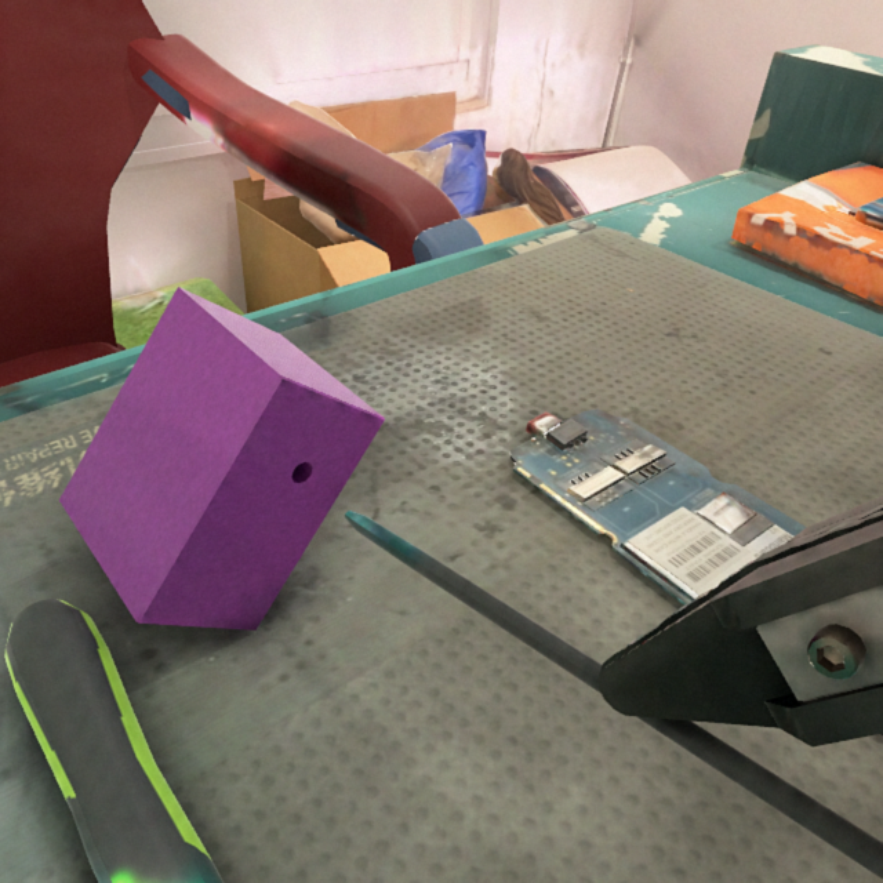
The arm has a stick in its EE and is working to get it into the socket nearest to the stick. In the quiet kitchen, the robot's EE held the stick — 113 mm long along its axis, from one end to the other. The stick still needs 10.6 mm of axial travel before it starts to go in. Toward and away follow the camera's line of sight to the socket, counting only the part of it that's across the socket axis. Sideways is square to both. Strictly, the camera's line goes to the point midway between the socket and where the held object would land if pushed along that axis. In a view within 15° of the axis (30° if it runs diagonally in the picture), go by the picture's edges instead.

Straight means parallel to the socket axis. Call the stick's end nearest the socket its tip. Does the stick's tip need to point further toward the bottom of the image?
No
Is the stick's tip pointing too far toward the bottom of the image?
Yes
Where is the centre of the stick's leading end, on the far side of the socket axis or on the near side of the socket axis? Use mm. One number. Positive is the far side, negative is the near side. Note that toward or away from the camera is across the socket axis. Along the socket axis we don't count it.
7.2
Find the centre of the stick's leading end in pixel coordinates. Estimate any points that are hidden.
(348, 514)
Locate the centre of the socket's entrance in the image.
(302, 472)
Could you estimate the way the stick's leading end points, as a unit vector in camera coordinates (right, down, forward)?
[-0.73, -0.37, 0.57]
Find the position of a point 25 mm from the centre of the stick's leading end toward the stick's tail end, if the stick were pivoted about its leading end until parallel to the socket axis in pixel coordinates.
(423, 588)
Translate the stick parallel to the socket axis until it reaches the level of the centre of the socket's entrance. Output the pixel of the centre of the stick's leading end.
(320, 487)
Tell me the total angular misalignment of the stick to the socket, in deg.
8.8
